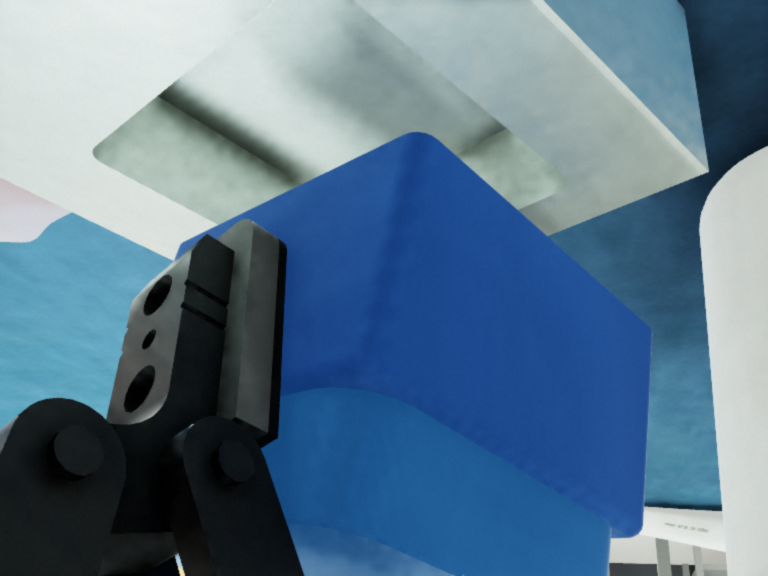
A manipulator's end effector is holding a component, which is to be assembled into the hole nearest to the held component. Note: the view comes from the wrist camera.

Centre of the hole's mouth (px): (328, 169)
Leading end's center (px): (410, 288)
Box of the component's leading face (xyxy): [173, 123, 660, 385]
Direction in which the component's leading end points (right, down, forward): [0.20, -0.85, 0.49]
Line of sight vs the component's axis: 61 degrees
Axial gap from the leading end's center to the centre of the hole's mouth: 21.7 mm
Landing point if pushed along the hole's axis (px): (415, 192)
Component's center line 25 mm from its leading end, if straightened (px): (402, 416)
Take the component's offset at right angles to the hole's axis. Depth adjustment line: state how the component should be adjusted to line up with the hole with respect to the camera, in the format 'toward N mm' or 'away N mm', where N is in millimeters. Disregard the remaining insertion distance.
toward 5.0 mm
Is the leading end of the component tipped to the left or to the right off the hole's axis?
Right
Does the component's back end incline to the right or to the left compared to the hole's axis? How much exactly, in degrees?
Left, 8 degrees
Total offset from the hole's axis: 18.0 mm
